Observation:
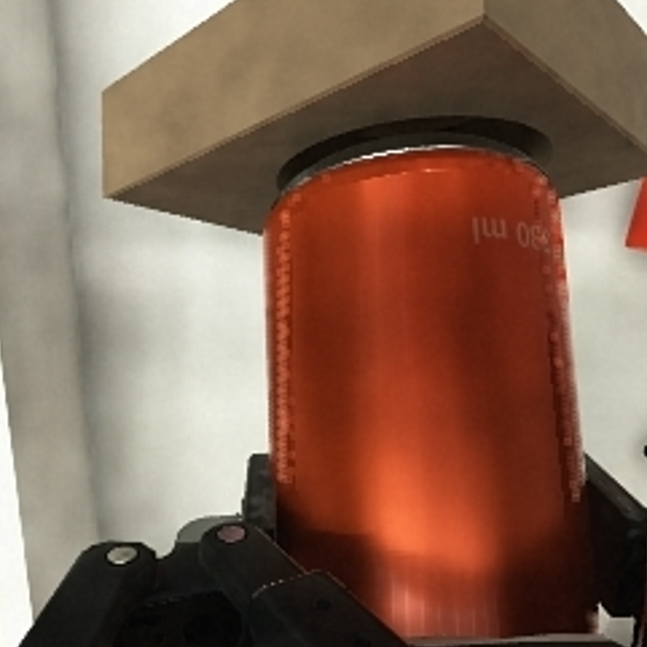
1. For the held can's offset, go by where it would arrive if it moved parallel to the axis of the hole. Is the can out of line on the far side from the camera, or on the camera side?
On the camera side, 12 mm.
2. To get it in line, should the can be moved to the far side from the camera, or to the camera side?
To the far side from the camera, 12 mm.
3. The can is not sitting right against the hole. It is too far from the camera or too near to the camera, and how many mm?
Too near to the camera, by 12 mm.
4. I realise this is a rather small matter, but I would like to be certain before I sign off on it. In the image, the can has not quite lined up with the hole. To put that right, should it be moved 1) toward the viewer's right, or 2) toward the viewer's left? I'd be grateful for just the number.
1
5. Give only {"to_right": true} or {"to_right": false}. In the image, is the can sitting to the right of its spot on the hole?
{"to_right": false}
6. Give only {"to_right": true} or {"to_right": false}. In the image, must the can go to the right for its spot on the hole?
{"to_right": true}
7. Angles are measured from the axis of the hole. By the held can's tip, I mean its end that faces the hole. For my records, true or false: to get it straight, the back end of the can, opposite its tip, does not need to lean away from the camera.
False
